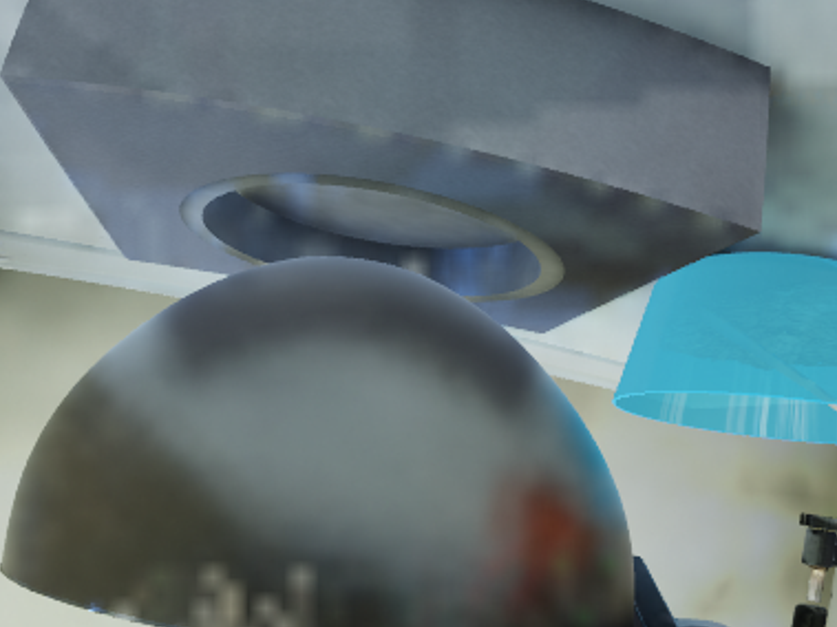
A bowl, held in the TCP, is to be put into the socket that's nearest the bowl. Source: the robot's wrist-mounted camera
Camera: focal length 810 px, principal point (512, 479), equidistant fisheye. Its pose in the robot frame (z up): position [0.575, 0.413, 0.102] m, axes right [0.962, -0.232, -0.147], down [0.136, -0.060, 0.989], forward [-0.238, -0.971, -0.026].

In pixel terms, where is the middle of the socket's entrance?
(370, 249)
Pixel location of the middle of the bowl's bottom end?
(361, 284)
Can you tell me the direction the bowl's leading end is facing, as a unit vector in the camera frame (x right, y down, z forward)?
[0.13, -0.99, 0.07]
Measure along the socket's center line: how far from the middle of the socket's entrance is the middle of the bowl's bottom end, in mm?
14.6 mm
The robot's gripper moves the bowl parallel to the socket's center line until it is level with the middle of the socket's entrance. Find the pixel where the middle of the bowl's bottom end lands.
(374, 217)
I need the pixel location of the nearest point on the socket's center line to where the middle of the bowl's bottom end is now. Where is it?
(359, 308)
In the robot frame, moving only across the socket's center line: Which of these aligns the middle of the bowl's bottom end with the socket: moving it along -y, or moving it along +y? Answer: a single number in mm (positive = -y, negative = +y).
21.9
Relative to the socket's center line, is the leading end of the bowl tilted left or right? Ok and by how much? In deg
Left, 1°
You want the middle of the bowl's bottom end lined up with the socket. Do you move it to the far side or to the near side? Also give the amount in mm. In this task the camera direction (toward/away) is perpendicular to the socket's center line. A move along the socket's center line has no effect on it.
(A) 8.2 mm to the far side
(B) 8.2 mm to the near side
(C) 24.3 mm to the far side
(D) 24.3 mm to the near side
C
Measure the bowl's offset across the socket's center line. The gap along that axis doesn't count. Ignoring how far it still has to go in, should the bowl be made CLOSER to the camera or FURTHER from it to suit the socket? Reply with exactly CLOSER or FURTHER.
FURTHER
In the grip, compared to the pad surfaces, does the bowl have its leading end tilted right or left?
Right
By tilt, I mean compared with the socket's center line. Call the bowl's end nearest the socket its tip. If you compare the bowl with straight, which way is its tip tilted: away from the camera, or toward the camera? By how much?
Away from the camera, 3 degrees
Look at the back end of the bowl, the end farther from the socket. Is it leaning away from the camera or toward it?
Toward it
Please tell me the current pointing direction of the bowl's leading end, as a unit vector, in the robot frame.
[-0.03, -0.04, -1.00]
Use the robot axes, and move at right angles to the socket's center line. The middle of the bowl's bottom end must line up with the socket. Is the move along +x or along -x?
-x
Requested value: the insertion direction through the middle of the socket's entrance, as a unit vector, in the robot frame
[0.00, 0.00, -1.00]
